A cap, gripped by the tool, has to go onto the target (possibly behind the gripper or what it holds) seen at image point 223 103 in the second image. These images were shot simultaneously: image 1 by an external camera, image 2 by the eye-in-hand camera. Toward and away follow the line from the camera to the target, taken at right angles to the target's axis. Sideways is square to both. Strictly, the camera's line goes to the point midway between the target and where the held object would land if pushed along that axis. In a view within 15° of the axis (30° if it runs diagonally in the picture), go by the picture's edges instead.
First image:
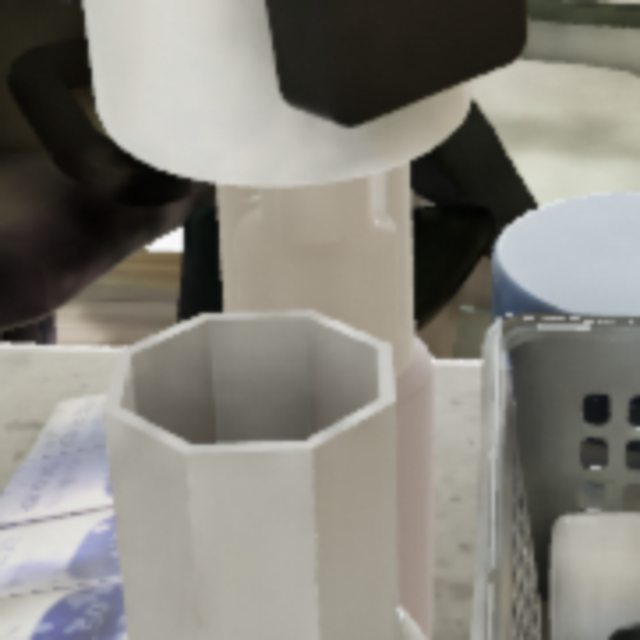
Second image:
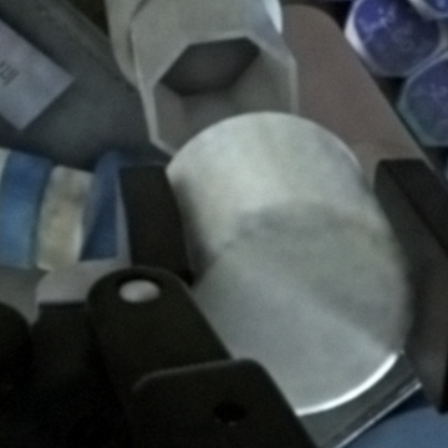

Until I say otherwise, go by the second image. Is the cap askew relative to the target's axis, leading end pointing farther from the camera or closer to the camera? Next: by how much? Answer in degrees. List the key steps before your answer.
If it were straight, the cap would be seen about 31° from end-on
It's seen about 27° from end-on
Its back end leans 31 - 27 = 4° closer to the camera, so its leading end points farther from the camera
=> farther, 4°
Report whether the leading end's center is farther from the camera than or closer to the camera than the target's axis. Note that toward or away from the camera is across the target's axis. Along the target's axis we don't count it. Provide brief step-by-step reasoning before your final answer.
The second image: leading end at (258, 207), target at (223, 103)
The first image: leading end at (290, 111), target at (253, 376)
Let g be the gap along the axis, d the offset away from the second image's camera, and s the offset to the right in the second image
s ≈ -0.4 mm
In the second image it looks 17.7 mm out along the axis: 0.43 g + 0.9 d = 17.7
In the first image it looks 24.5 mm out along the axis: 0.87 g + 0.41 d + 0.28 s = 24.5
Solving: g = 24.5 mm, d = 7.9 mm
=> farther
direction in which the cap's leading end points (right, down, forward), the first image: [-0.04, 0.84, 0.53]
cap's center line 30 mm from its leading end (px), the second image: (292, 301)
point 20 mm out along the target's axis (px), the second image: (241, 153)
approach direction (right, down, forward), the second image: [-0.06, -0.45, 0.89]
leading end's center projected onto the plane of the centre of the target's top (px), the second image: (234, 141)
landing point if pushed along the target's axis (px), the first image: (300, 343)
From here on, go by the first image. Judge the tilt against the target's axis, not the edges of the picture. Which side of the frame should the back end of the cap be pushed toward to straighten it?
Right
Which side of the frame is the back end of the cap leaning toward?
Left
